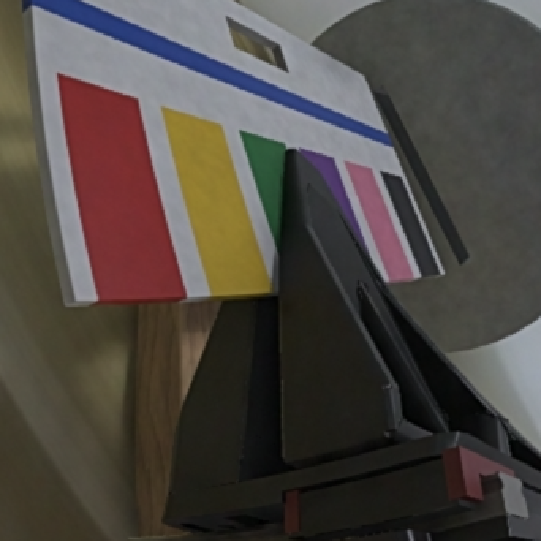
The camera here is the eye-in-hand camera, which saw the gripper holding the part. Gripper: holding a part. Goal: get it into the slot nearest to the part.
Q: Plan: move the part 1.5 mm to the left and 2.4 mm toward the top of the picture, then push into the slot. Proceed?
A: No. That move goes the wrong way. Swing the part's tail end 6 deg to the right and 8 deg toward the bottom of the picture, pivoting on its leading end. Move the part 1.5 mm to the left and 2.4 mm toward the bottom of the picture. Then slide it straight in.
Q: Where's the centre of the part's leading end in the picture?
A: x=399, y=172
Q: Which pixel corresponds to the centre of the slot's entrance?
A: x=421, y=174
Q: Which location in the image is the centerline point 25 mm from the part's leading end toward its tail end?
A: x=369, y=163
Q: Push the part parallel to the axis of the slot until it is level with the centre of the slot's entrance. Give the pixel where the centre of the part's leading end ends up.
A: x=424, y=168
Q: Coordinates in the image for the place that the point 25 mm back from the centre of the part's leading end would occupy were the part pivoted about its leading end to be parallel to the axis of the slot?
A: x=376, y=174
